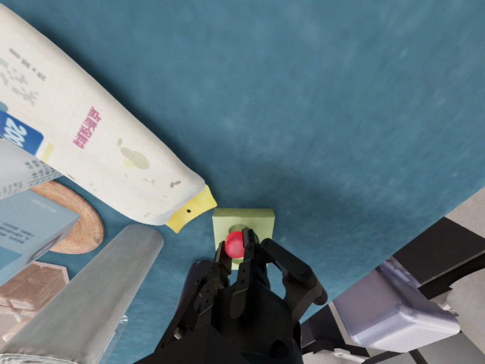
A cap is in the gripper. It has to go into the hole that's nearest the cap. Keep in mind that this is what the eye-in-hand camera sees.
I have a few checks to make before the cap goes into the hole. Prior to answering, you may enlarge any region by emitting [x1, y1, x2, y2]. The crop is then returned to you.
[200, 190, 300, 290]
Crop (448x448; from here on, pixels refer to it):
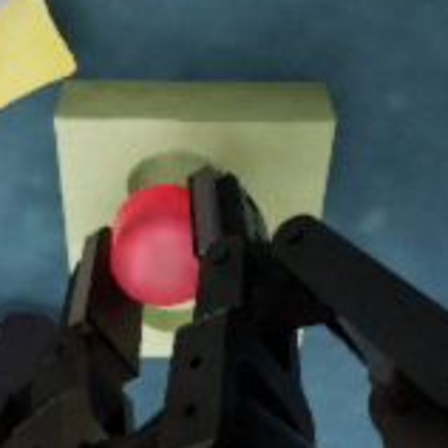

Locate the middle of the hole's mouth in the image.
(176, 188)

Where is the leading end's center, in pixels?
(165, 228)

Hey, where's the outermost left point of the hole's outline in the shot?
(126, 187)

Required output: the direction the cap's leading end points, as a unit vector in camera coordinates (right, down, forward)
[-0.03, -0.25, 0.97]

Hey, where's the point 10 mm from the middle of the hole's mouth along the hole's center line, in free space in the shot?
(176, 213)

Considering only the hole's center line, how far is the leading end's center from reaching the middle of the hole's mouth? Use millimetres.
17.6 mm

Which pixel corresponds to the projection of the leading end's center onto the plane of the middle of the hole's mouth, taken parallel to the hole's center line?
(166, 182)

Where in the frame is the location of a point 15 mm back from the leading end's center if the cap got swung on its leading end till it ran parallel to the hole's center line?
(163, 273)

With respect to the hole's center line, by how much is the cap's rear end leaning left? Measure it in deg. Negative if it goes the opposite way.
-1

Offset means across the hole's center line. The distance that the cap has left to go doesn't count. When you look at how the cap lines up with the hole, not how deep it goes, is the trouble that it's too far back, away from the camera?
No

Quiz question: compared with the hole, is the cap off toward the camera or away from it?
Toward it

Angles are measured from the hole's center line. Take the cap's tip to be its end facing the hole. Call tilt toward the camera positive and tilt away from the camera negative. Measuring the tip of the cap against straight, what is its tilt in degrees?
-14°

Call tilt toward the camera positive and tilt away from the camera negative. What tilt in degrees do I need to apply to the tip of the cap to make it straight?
+14°

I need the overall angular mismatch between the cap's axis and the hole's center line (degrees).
14°
